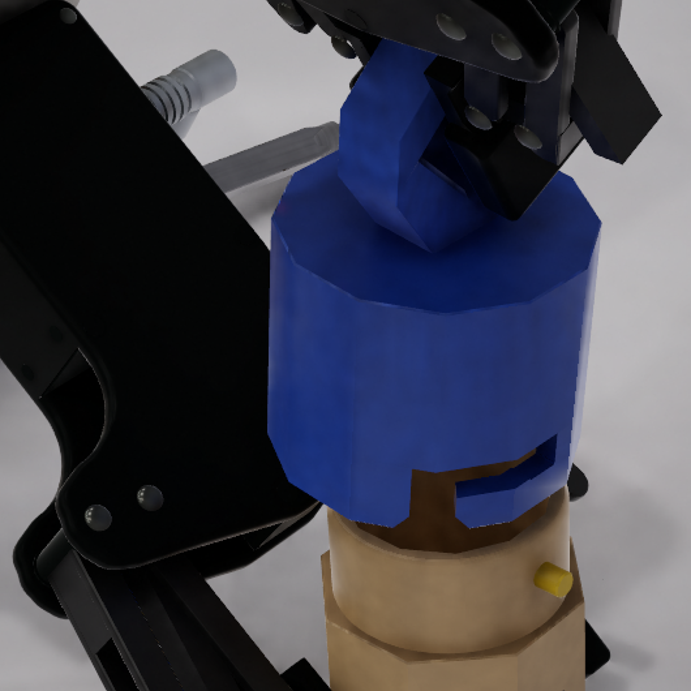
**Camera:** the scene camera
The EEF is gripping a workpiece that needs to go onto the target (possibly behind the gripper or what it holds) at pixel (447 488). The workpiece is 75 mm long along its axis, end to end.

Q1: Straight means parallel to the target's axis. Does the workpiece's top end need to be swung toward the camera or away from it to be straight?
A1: The top end needs to be swung away from the camera.
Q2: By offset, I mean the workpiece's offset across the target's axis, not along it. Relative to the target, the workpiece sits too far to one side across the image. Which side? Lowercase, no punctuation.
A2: left
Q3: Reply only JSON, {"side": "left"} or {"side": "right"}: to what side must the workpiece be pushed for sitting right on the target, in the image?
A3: {"side": "right"}
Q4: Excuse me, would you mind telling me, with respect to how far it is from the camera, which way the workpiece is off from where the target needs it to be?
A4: Too far from the camera
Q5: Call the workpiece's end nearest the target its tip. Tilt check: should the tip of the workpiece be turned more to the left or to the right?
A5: right
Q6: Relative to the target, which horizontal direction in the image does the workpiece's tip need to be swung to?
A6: Right
